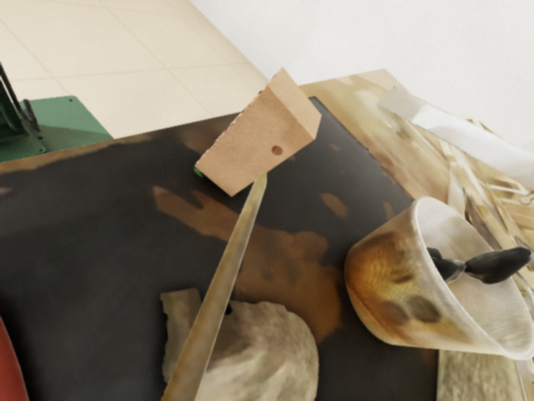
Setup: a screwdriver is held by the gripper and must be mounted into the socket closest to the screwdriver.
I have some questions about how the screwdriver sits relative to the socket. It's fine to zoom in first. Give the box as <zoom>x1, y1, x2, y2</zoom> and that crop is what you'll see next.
<zoom>200, 90, 320, 210</zoom>
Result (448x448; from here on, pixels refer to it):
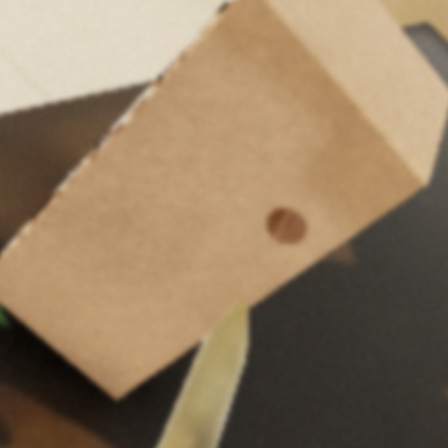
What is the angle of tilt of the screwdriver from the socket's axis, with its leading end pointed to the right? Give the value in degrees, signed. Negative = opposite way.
-3
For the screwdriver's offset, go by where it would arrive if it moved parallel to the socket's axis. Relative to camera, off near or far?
Near
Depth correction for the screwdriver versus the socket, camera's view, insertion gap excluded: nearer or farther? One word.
farther
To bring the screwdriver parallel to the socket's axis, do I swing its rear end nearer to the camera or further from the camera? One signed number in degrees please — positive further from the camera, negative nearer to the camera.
+13
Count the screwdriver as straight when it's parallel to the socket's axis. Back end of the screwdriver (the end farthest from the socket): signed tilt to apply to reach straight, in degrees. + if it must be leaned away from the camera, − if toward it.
13°
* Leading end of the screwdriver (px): [240, 306]
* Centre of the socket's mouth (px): [286, 226]
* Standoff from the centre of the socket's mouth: 0.0302 m
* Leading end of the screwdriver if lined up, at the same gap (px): [234, 338]
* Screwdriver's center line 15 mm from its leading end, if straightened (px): [206, 377]
